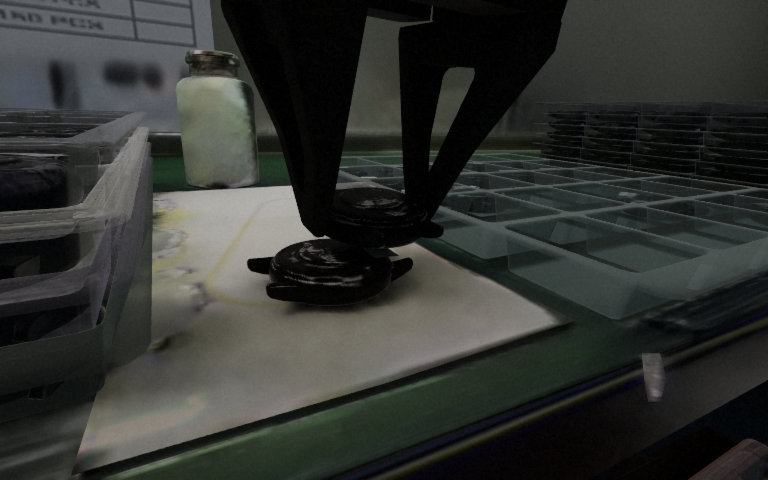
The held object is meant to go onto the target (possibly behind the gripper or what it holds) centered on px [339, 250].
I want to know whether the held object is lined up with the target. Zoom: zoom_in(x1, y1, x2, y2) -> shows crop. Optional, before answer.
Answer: zoom_in(230, 140, 500, 410)
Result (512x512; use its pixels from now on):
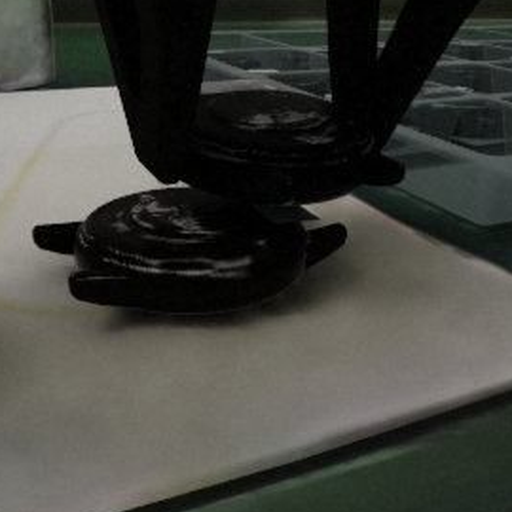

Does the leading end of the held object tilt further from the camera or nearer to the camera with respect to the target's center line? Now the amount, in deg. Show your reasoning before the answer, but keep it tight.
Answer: Leading end at (264,164)
10 mm back along its center line: (268,119)
If it were straight, that would be at (265,117)
The difference has a component of 1.1 px nearer to the camera
At about 1.09 px/mm, that's 1.1 / 1.09 = 1.0 mm
Its rear end leans asin(1.0 / 10) = 6° that way, so its leading end points further from the camera
Answer: 6° further

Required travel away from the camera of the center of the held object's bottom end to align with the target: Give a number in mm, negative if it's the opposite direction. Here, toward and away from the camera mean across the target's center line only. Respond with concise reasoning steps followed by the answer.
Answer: Leading end at (264,164), target at (207,210)
Gap along the axis ≈ 6.3 mm
Pushed straight on, it lands at (263,193)
Its miss has a component of 17.6 px further from the camera
Scale that way ≈ 1.61 px/mm
Offset = 17.6 / 1.61 = 10.9 mm
Answer: -10.9

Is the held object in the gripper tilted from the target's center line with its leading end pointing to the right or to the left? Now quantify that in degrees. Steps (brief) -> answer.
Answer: Leading end at (264,164)
10 mm back along its center line: (268,119)
If it were straight, that would be at (265,117)
The difference has a component of 3.3 px to the right
At about 4.93 px/mm, that's 3.3 / 4.93 = 0.7 mm
Its rear end leans asin(0.7 / 10) = 4° that way, so its leading end points to the left
Answer: 4° left

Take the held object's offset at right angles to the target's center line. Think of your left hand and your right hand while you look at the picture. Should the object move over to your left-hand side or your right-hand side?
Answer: It should move over to the left-hand side.

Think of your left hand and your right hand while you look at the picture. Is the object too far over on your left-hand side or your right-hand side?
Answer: It's too far over on the right-hand side.
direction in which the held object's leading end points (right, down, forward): [-0.11, 0.91, 0.40]
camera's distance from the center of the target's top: 14.6 cm
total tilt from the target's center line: 7°
